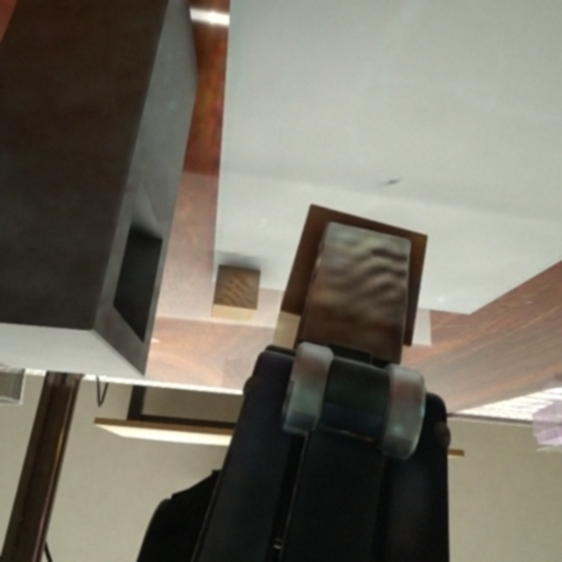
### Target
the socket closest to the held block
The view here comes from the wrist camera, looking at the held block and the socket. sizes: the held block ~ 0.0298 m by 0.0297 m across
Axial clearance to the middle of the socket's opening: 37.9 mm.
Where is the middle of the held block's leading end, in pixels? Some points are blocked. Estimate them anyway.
(289, 280)
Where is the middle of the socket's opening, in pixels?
(142, 266)
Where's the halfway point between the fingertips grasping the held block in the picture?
(353, 268)
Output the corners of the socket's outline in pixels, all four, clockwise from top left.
(140, 177), (163, 239), (143, 343), (112, 305)
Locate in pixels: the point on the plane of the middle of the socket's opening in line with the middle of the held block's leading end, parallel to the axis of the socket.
(143, 267)
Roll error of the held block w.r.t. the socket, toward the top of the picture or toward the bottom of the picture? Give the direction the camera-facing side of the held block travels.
up
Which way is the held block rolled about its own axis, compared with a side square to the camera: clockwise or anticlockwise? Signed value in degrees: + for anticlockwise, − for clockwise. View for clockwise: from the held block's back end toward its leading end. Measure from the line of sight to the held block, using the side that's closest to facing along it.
-26.4
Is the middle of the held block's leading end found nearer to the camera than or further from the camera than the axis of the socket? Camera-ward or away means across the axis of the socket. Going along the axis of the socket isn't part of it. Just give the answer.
further
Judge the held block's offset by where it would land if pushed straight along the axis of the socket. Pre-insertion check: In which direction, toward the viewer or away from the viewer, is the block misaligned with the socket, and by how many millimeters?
Away from the viewer, 1.7 mm
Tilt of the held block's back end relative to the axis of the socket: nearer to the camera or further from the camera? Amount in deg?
3.9° nearer
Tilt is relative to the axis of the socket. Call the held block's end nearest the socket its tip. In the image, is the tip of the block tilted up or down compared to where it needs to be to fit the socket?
up
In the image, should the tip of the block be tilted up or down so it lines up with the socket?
down
